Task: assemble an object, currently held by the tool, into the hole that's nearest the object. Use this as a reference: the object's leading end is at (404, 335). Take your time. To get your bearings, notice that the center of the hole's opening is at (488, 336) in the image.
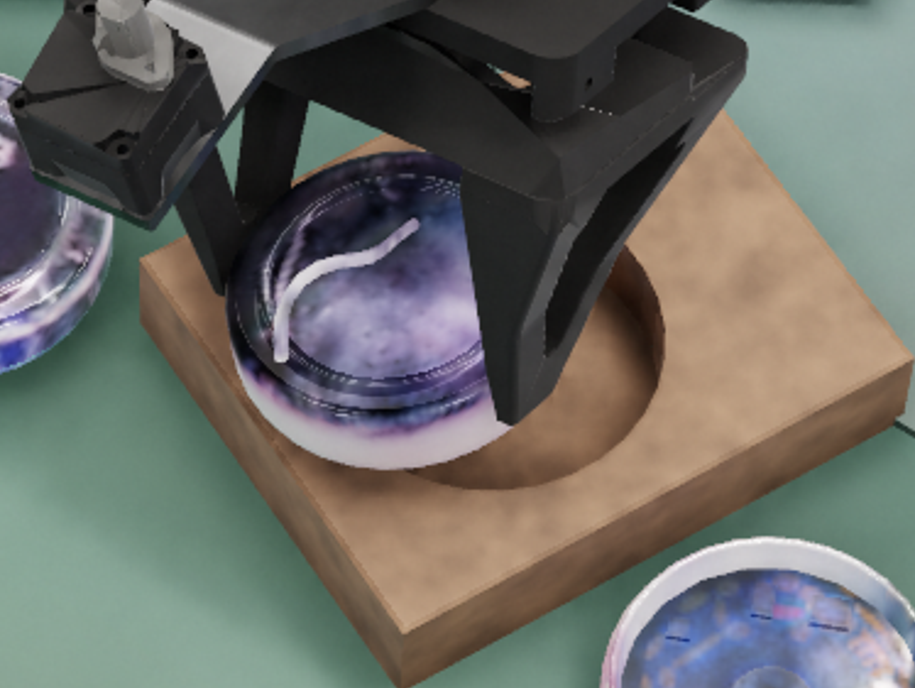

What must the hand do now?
Swing the object's tail end 10° right and 5° toward the camera, pivoting on its leading end. Shift the object 15.8 mm right and 5.9 mm away from the camera. Then guide it straight in.
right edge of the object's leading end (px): (568, 329)
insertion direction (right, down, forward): [-0.03, 0.48, 0.88]
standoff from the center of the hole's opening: 8.4 mm
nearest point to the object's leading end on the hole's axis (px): (490, 313)
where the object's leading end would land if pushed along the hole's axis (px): (403, 357)
